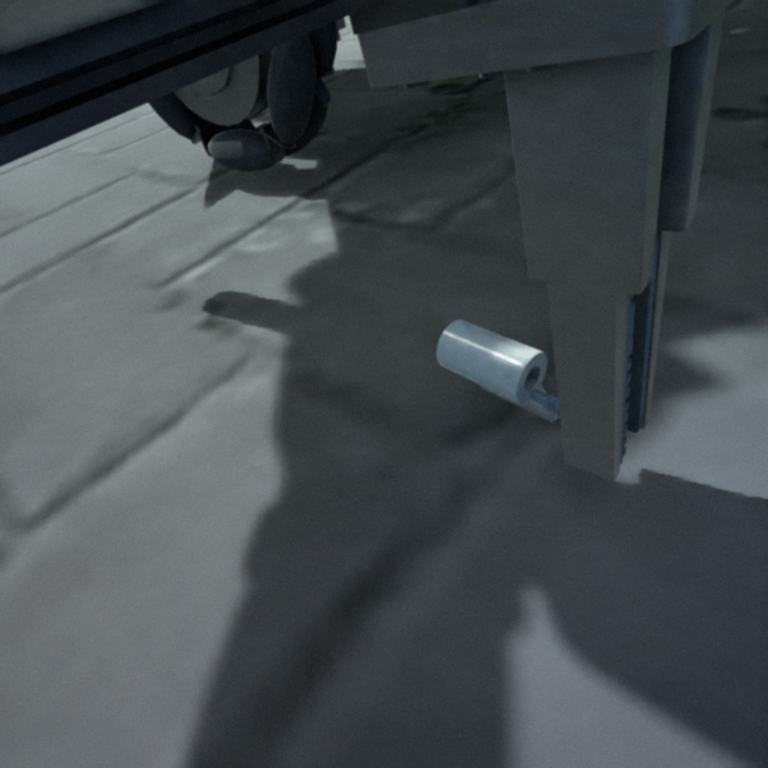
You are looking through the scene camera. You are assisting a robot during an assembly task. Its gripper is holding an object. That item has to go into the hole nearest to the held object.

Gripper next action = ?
Swing the object's back end 5.0 degrees toward the top of the picture and 7.3 degrees toward the viewer, pivoting on its leading end. Shift the object 3.7 mm toward the top of the picture and 1.8 mm toward the viewer. Then push it straight in.
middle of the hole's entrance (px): [532, 378]
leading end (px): [528, 391]
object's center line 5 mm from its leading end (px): [544, 400]
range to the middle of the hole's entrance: 14.2 cm
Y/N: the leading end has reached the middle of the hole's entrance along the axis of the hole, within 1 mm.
yes
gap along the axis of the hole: 0.0 mm
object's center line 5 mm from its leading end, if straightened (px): [545, 398]
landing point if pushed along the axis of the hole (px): [528, 391]
